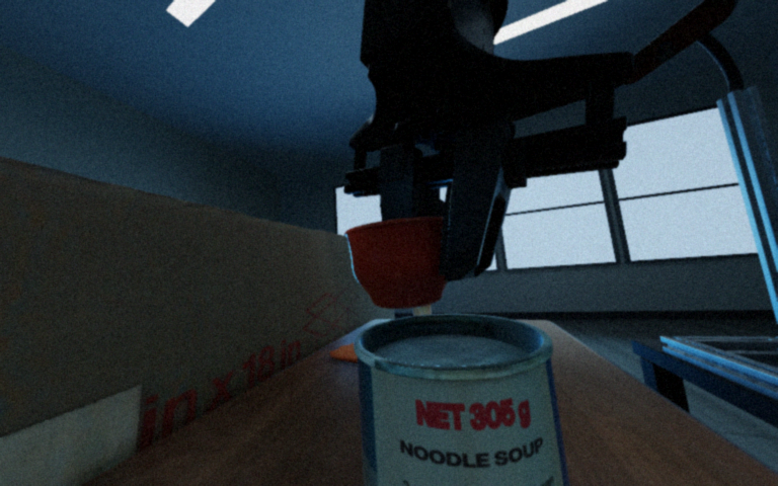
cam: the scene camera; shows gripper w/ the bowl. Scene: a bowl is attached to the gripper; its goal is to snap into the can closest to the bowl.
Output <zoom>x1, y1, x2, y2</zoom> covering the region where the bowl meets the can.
<zoom>250, 66, 670, 486</zoom>
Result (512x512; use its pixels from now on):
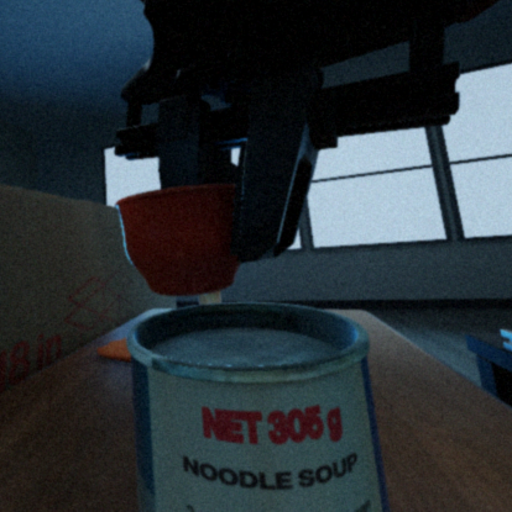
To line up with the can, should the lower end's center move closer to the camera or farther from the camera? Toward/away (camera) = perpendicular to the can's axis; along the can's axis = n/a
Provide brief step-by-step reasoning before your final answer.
Lower end at [192, 288], can at [235, 323]
Gap along the axis ≈ 9.1 mm
Pushed straight in, it lands at [194, 315]
Its miss has a component of 9.0 px farther from the camera
Scale that way ≈ 0.79 px/mm
Offset = 9.0 / 0.79 = 11.4 mm
So: Closer
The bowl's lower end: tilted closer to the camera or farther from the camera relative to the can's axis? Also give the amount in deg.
Farther, 3 degrees
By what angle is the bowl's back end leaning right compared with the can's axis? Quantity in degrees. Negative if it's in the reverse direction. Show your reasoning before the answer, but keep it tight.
Lower end at [192, 288]
30 mm back along its center line: [183, 202]
If it were straight, that would be at [185, 203]
The difference has a component of 2.0 px left
At about 2.81 px/mm, that's 2.0 / 2.81 = 0.7 mm
Its back end leans asin(0.7 / 30) = 1° that way, so its lower end points right
So: -1
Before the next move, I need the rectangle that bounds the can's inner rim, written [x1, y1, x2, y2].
[135, 302, 355, 364]
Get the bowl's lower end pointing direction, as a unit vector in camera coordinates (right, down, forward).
[0.10, 0.99, -0.08]
